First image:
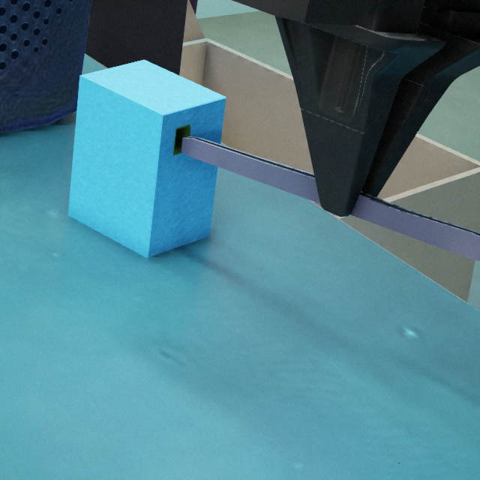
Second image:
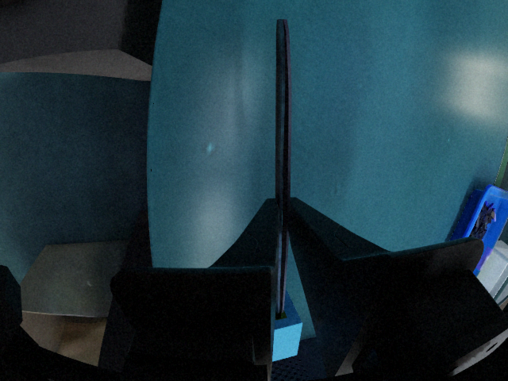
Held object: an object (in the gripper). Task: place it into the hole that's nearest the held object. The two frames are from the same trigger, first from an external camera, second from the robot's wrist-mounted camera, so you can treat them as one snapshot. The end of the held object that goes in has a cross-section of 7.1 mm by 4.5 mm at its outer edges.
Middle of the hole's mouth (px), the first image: (182, 139)
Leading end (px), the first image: (185, 143)
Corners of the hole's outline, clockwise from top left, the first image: (176, 129), (190, 125), (187, 149), (174, 153)
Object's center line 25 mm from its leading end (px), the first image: (235, 161)
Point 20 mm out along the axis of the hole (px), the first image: (220, 158)
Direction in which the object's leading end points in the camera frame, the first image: [-0.74, -0.29, 0.60]
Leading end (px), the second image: (279, 309)
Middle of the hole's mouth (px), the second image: (278, 312)
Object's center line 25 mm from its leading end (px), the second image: (280, 286)
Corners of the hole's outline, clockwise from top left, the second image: (271, 308), (281, 306), (286, 317), (275, 319)
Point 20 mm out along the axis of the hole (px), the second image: (279, 292)
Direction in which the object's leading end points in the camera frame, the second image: [0.04, 0.87, 0.49]
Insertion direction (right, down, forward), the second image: [0.04, 0.91, 0.41]
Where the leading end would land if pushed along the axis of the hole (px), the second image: (279, 312)
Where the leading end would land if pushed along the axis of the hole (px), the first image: (180, 141)
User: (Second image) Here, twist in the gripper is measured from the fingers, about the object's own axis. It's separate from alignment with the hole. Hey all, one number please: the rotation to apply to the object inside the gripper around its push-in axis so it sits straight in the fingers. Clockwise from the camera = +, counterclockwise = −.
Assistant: 8°
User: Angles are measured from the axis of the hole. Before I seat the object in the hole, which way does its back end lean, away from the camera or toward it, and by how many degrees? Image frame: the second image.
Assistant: Toward the camera, by 5 degrees.
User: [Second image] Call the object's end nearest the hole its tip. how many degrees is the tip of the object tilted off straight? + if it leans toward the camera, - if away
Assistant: -5°
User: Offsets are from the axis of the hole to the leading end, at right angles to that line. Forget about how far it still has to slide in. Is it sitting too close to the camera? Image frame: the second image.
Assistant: No
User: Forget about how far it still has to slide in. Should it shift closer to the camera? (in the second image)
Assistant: Yes
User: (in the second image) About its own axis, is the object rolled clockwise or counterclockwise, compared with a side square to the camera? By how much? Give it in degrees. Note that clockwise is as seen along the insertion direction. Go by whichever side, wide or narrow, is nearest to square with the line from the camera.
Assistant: Unclear from this view: probably between 6 deg clockwise and 22 deg counterclockwise. A closer look or another angle would help.
